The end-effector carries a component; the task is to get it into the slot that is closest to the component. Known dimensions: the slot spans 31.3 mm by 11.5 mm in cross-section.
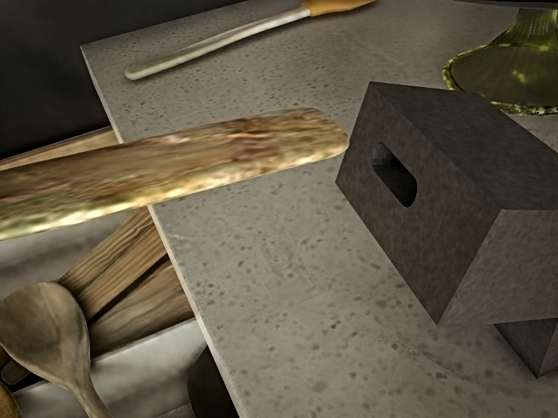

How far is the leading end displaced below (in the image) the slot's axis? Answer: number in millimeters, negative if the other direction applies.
-14.7
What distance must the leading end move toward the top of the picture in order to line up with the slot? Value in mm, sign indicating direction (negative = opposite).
-14.7
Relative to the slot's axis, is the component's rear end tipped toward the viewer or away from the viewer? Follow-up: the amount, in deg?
toward, 4°
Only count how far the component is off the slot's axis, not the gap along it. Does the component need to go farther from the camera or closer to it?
Farther from the camera, by 12.4 mm.
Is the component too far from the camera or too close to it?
Too close to the camera, by 12.4 mm.
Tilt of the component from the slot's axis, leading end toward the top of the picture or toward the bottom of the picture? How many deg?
up, 15°
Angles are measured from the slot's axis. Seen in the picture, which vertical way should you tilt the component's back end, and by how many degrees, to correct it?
Up, 15°
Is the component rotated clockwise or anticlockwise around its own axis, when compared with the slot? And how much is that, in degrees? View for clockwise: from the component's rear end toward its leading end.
clockwise, 2°
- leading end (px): x=335, y=125
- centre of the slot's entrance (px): x=393, y=173
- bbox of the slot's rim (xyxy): [371, 141, 416, 206]
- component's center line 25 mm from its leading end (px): x=264, y=143
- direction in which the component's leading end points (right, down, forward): [0.87, -0.27, 0.42]
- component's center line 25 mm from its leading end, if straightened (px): x=259, y=120
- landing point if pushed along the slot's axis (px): x=418, y=131
